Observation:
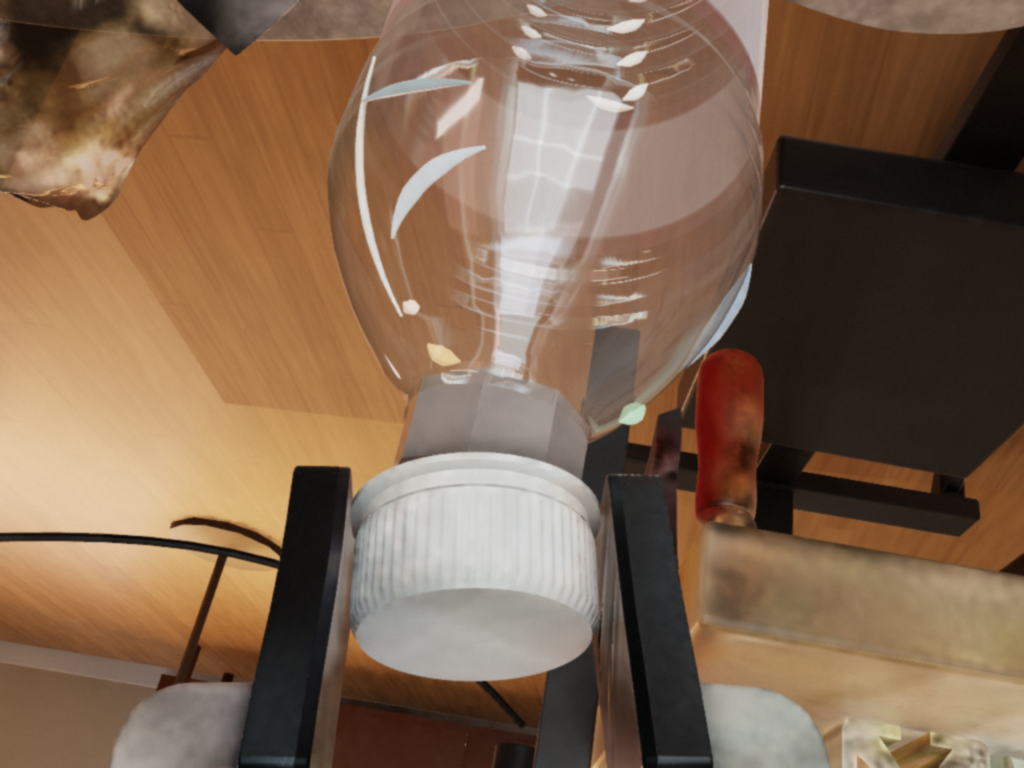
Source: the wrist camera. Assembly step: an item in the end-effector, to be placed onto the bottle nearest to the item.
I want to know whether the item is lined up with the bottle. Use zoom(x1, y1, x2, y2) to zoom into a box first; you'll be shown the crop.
zoom(250, 210, 670, 630)
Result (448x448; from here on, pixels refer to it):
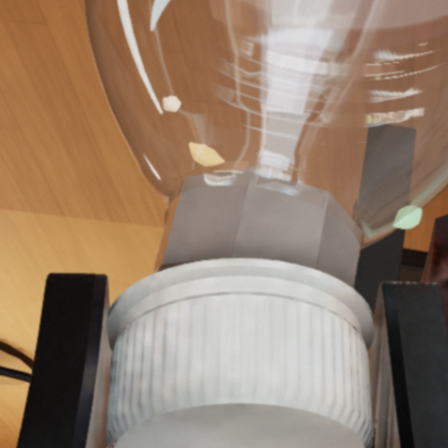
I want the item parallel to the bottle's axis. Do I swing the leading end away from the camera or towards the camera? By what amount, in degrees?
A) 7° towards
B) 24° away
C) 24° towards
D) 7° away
A
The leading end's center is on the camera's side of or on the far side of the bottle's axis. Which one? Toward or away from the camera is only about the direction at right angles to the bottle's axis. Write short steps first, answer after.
Leading end at [240, 328], bottle at [246, 306]
Gap along the axis ≈ 4.1 mm
Pushed straight on, it lands at [247, 296]
Its miss has a component of 10.0 px towards the camera
Scale that way ≈ 3.46 px/mm
Offset = 10.0 / 3.46 = 2.9 mm
=> camera's side
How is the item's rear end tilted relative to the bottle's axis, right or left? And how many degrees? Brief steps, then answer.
Leading end at [240, 328]
10 mm back along its center line: [240, 408]
If it were straight, that would be at [222, 410]
The difference has a component of 16.4 px right
At about 9.11 px/mm, that's 16.4 / 9.11 = 1.8 mm
Its rear end leans asin(1.8 / 10) = 10° that way, so its leading end points left
=> 10° right
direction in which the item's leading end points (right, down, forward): [-0.02, -0.80, 0.59]
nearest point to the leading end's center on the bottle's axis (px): [239, 337]
